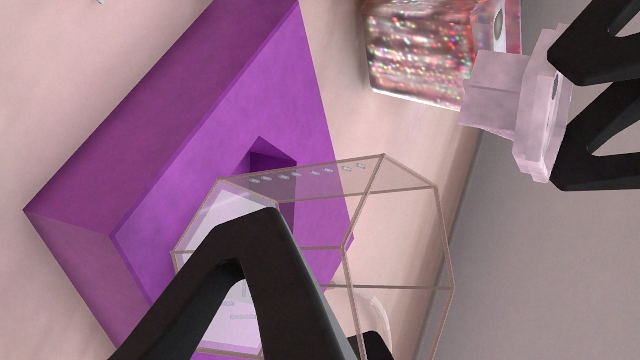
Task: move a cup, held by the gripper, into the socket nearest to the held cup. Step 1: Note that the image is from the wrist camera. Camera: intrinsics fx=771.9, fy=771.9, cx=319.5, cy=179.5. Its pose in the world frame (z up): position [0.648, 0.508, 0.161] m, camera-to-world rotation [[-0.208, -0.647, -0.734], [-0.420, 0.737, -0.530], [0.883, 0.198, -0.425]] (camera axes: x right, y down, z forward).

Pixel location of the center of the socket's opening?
x=255, y=223
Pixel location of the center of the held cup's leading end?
x=236, y=270
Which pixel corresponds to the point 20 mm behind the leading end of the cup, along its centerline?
x=308, y=270
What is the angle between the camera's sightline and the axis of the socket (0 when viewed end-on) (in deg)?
61°
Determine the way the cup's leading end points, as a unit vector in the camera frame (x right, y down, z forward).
[-0.83, 0.06, 0.55]
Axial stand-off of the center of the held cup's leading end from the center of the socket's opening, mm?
7.1 mm
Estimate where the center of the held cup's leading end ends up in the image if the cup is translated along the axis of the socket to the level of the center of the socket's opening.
x=211, y=263
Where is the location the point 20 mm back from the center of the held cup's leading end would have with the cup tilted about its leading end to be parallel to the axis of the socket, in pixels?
x=313, y=293
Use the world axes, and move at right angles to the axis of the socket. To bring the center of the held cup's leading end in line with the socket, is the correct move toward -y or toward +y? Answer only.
-y
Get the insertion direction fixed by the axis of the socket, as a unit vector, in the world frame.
[0.00, 0.00, -1.00]
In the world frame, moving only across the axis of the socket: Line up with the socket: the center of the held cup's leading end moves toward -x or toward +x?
-x
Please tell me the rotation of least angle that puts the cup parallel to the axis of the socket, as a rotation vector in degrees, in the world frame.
[-6, -16, 0]
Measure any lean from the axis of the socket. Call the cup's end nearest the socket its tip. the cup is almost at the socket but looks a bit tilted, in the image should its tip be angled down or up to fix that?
its tip should be angled up.
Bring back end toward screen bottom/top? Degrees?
Toward screen bottom, 13°
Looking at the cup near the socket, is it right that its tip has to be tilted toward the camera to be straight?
Yes
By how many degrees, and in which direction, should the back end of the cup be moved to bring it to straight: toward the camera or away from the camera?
11°, away from the camera
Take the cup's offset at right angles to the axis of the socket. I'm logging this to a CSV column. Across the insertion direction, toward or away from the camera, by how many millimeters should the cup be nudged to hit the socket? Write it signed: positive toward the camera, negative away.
-15.4
